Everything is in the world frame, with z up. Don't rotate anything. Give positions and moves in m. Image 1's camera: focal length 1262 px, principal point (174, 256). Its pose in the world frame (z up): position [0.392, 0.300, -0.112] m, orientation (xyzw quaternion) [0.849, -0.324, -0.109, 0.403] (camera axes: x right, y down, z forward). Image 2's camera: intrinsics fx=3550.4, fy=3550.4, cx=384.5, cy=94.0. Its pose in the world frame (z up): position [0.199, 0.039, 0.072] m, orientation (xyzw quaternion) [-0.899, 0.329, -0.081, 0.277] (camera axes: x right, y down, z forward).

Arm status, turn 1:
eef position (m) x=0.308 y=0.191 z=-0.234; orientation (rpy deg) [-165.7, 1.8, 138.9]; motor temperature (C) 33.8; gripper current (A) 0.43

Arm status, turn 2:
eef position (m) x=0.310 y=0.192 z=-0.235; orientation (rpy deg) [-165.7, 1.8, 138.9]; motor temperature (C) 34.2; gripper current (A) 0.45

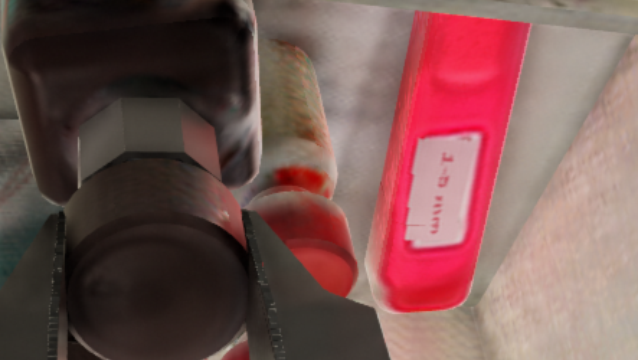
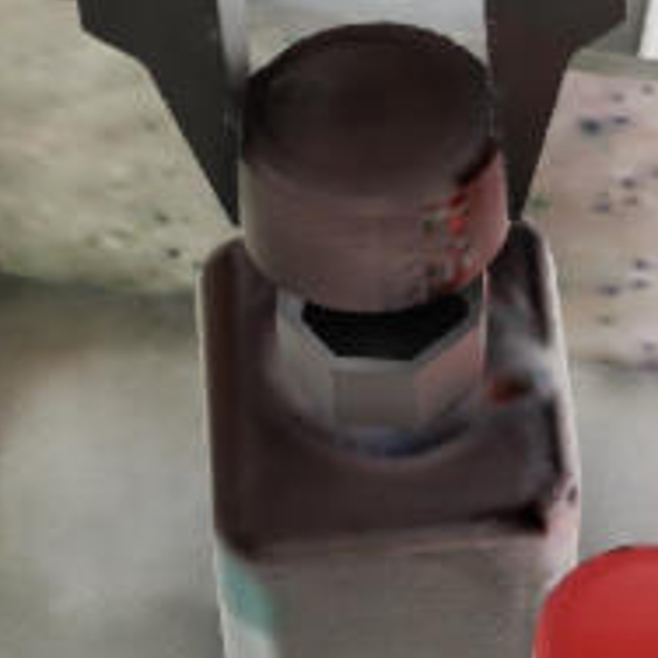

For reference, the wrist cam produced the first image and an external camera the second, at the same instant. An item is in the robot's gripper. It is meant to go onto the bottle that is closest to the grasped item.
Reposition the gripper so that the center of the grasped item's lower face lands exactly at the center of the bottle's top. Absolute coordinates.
x=0.309 y=0.190 z=-0.244
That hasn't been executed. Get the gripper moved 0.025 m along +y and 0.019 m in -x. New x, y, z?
x=0.291 y=0.217 z=-0.235
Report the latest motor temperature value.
34.2 C
